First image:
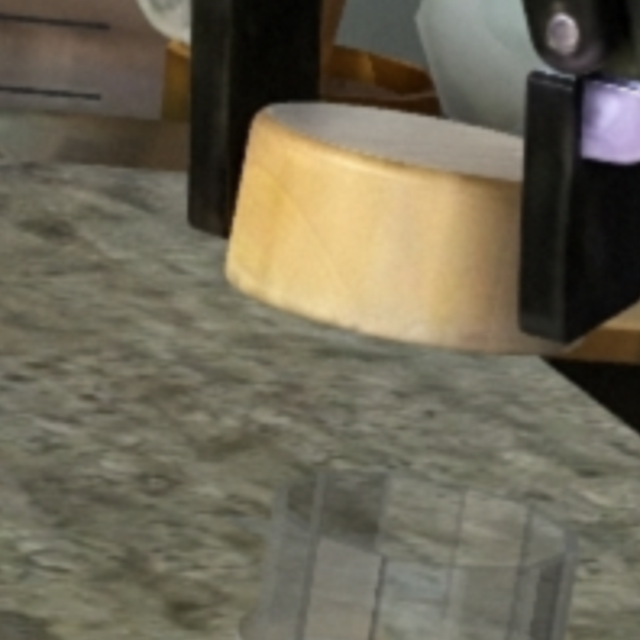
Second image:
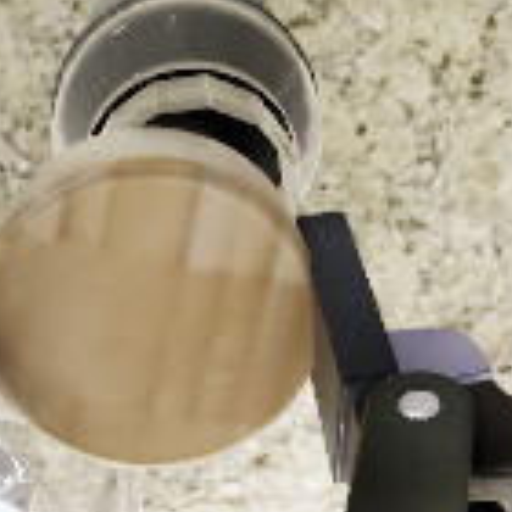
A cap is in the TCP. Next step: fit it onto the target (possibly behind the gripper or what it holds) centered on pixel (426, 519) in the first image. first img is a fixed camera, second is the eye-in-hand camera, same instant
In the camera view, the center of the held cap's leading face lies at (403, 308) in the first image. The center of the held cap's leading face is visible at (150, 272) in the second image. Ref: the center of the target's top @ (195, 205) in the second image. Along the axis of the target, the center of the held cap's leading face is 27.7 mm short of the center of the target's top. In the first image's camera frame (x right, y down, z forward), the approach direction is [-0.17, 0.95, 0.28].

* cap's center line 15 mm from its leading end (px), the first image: (424, 201)
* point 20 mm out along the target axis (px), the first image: (450, 379)
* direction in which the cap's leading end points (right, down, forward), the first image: [-0.19, 0.95, 0.23]
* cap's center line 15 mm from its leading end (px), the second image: (148, 308)
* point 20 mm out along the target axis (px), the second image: (200, 245)
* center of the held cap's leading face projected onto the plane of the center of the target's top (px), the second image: (151, 212)
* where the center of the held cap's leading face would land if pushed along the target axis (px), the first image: (372, 502)
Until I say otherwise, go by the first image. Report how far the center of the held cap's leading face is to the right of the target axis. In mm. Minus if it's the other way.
-8
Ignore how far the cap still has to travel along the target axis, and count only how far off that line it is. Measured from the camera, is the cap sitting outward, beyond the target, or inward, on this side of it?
Outward
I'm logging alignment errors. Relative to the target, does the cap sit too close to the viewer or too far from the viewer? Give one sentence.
It sits too far from the viewer.
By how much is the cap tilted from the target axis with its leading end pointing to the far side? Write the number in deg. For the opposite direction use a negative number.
-3
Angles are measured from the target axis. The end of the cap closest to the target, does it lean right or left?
It leans left.
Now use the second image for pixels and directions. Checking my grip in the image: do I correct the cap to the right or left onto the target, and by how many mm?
Right, 8 mm
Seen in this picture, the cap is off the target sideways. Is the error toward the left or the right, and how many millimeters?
Toward the left, 8 mm
